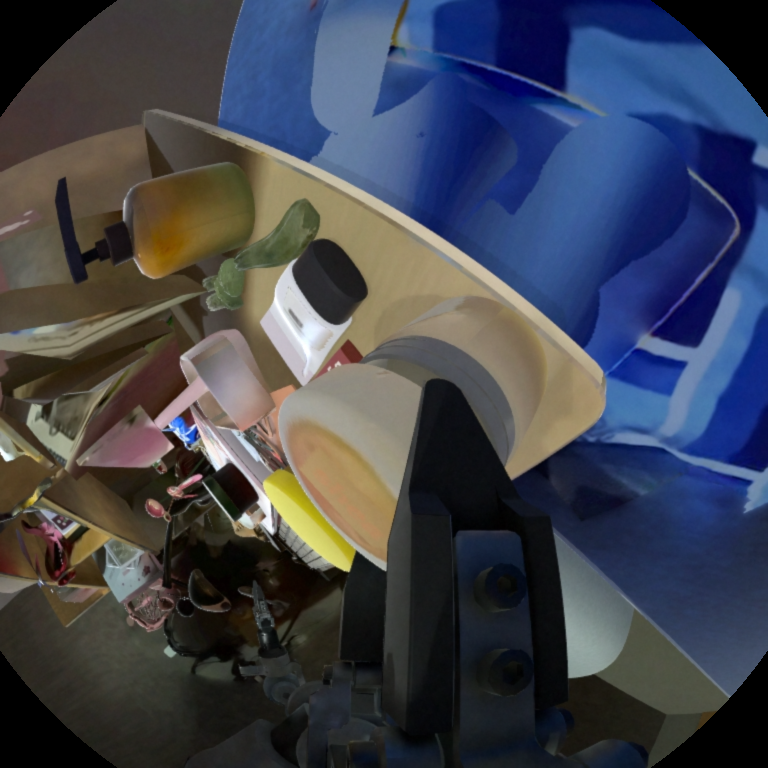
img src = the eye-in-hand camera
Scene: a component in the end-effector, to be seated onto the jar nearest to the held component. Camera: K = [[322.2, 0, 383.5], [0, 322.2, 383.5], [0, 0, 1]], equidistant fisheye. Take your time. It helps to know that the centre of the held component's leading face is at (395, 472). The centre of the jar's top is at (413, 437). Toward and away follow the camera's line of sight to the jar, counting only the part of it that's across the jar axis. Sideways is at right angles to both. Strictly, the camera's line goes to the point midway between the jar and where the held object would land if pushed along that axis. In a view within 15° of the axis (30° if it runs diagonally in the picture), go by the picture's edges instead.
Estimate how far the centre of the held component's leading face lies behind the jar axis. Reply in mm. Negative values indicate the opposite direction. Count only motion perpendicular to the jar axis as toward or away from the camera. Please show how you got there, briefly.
Leading end at (395, 472), jar at (413, 437)
Gap along the axis ≈ 17.8 mm
Pushed straight on, it lands at (428, 435)
Its miss has a component of 11.4 px toward the viewer
Scale that way ≈ 1.81 px/mm
Offset = 11.4 / 1.81 = 6.3 mm
So: -6.3

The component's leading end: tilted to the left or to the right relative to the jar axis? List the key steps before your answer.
Leading end at (395, 472)
10 mm back along its center line: (372, 494)
If it were straight, that would be at (373, 496)
The difference has a component of 1.9 px to the left
At about 3.65 px/mm, that's 1.9 / 3.65 = 0.5 mm
Its tail end leans asin(0.5 / 10) = 3° that way, so its leading end points to the right
So: Right
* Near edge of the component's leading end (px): (454, 412)
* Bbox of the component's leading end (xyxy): [315, 363, 506, 553]
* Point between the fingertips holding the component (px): (398, 453)
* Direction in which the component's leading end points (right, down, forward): [0.65, -0.46, 0.61]
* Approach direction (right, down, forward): [0.61, -0.50, 0.62]
